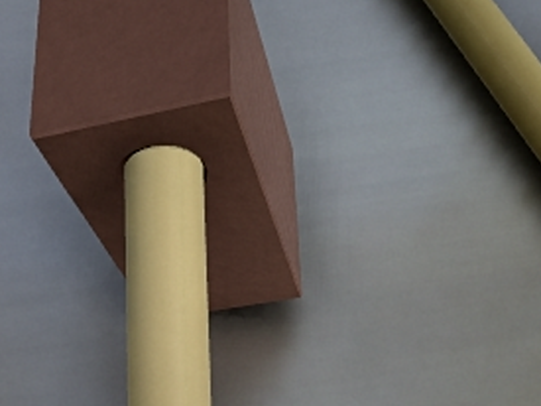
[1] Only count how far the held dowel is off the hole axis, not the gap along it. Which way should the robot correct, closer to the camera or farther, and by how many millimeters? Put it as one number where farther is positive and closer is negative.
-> +8.8 mm

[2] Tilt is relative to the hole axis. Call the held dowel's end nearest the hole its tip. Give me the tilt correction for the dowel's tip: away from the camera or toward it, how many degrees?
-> Away from the camera, 10°
